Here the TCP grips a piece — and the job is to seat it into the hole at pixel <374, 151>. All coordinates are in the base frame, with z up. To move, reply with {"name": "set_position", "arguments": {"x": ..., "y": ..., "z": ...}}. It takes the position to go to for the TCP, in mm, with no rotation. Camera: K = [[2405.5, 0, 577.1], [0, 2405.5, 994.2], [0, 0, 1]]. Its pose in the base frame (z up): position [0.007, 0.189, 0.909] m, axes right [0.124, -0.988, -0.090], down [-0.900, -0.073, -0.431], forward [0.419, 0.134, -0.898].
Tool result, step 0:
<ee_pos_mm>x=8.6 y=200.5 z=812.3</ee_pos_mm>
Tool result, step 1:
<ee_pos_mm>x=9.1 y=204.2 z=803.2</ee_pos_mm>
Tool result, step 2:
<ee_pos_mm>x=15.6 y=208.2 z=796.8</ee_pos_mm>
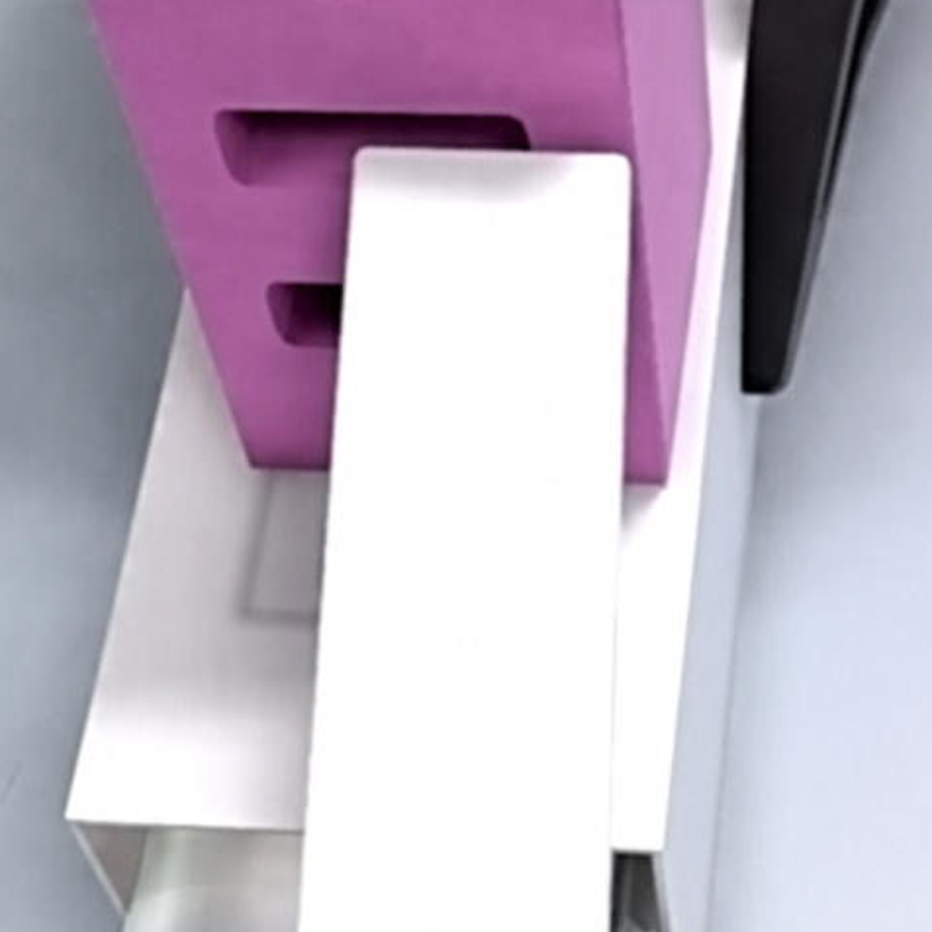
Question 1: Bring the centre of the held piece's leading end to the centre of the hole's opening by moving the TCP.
{"name": "set_position", "arguments": {"x": 19.3, "y": 216.4, "z": 793.8}}

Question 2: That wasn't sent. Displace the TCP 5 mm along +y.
{"name": "set_position", "arguments": {"x": 15.6, "y": 213.2, "z": 796.8}}
